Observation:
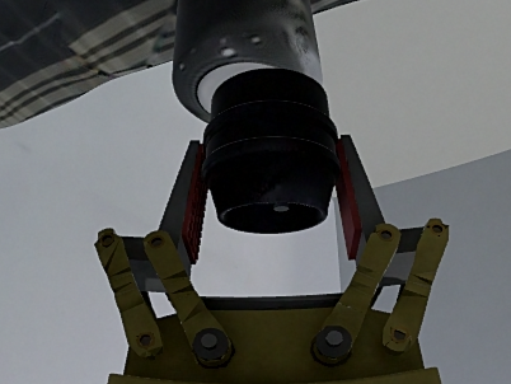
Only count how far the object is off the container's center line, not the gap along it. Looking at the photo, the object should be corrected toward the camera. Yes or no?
Yes
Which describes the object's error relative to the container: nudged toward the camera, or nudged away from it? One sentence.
It's nudged away from the camera.
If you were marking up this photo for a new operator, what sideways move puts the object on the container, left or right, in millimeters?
Left, 11.3 mm
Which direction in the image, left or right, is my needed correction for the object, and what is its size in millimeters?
Left, 11.3 mm
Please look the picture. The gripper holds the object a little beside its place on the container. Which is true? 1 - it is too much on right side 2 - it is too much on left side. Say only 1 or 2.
1
